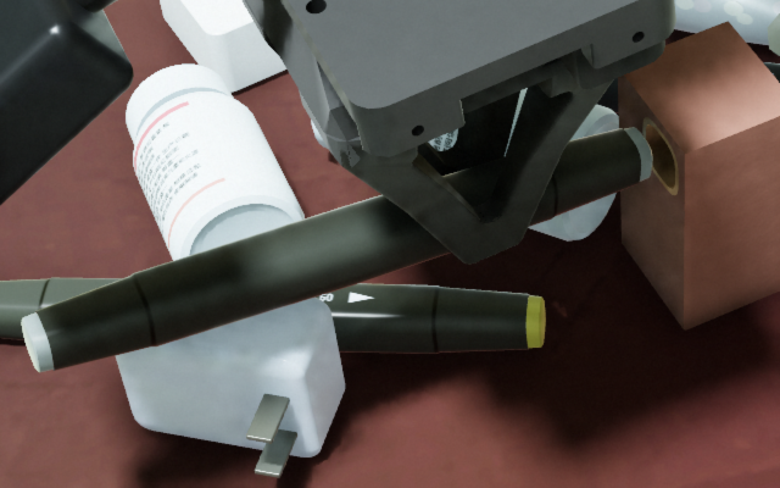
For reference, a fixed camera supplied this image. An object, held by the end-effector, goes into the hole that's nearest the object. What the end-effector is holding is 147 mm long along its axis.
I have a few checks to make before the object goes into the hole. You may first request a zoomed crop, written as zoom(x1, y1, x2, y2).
zoom(540, 90, 690, 240)
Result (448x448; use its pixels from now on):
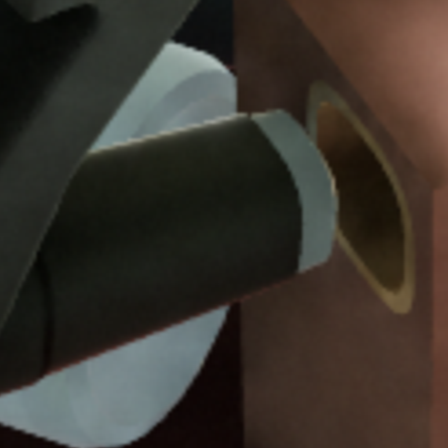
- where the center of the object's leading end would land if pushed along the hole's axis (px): (340, 170)
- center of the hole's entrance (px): (360, 197)
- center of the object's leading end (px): (306, 184)

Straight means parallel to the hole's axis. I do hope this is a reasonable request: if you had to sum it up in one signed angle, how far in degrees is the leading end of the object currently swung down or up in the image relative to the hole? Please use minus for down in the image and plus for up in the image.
-4°

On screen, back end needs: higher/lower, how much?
Lower, 4°
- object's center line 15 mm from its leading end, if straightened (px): (133, 253)

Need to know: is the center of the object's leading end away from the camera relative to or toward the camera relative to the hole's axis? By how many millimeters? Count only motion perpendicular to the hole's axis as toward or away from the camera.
away, 2 mm

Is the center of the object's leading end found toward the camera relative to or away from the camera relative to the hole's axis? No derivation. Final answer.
away
